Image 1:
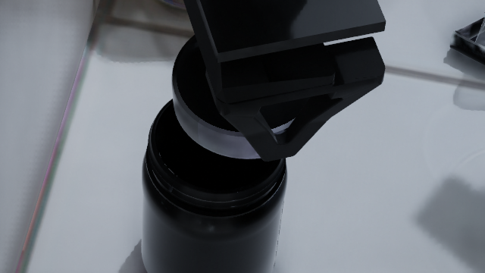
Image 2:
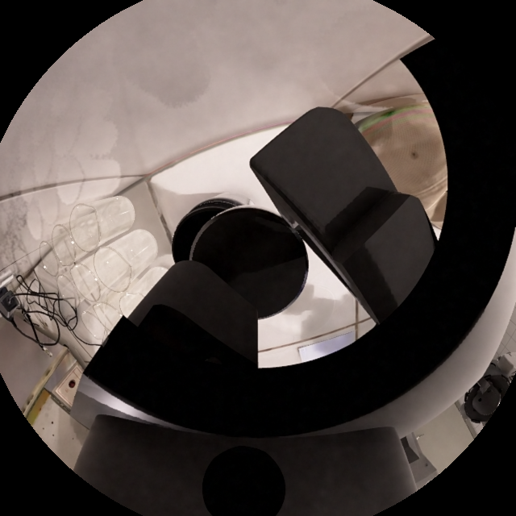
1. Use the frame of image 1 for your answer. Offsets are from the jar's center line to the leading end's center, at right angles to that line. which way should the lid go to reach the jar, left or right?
left
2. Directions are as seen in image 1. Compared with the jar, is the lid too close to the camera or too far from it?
Too far
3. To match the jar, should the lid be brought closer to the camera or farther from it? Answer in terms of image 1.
Closer
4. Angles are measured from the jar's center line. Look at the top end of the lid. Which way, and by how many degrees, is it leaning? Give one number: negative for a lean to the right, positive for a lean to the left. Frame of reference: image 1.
+4.5°
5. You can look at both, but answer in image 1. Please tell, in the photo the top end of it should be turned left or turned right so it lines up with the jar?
right
